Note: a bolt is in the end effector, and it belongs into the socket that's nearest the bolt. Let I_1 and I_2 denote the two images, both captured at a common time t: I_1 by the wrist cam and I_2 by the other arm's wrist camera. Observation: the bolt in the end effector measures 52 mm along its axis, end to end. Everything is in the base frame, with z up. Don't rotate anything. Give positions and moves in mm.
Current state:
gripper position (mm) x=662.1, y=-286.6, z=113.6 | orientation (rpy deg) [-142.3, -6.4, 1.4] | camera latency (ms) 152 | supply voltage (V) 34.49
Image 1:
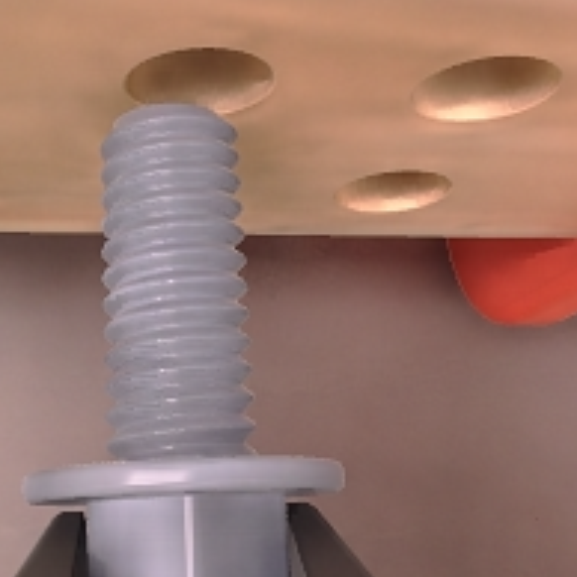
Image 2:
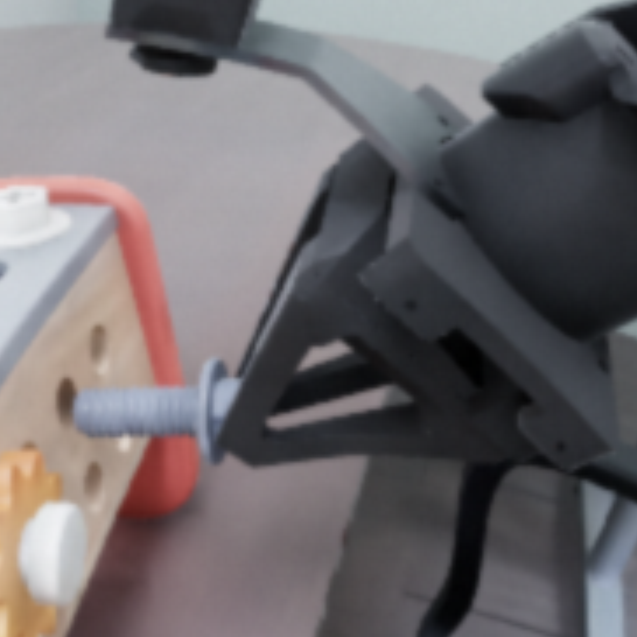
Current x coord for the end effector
662.1 mm
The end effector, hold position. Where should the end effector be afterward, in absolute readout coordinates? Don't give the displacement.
x=662.1, y=-286.6, z=113.6
